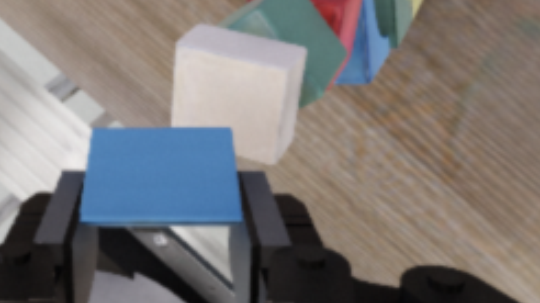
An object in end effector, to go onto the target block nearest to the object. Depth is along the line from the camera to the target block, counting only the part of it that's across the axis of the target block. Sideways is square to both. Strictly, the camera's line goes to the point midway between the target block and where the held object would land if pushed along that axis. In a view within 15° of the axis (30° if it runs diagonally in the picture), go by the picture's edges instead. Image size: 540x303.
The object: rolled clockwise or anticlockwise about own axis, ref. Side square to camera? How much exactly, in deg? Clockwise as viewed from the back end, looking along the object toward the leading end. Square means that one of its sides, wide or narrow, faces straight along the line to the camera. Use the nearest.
anticlockwise, 2 degrees
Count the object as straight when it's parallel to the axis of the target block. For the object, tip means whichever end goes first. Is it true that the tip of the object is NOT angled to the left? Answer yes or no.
no
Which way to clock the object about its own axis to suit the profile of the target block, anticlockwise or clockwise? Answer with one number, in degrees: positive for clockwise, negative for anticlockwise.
2
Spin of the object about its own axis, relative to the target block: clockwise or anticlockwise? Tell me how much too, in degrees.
anticlockwise, 2 degrees
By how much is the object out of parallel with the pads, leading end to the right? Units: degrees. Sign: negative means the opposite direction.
0
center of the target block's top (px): (224, 105)
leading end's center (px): (162, 175)
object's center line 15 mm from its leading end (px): (162, 223)
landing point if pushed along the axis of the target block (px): (225, 104)
